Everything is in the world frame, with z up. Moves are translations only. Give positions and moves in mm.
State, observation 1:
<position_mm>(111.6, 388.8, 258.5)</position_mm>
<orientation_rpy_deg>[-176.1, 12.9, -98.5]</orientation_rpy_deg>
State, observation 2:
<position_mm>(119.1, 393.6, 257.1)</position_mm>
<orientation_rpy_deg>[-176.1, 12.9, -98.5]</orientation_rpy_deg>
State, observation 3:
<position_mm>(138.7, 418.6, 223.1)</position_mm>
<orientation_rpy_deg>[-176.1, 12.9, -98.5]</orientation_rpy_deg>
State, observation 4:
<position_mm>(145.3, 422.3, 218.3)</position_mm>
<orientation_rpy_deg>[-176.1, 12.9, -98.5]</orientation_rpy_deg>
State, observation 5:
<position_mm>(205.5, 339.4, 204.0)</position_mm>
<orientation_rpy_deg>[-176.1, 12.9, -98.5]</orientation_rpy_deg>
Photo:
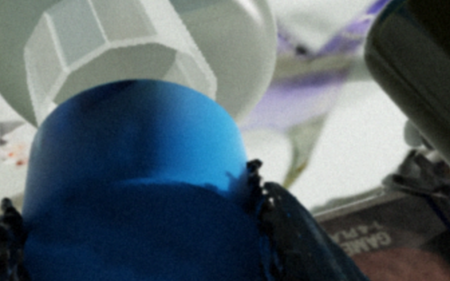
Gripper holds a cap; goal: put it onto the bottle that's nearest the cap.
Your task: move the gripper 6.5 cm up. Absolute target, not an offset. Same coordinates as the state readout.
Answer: (205.5, 339.4, 269.0)
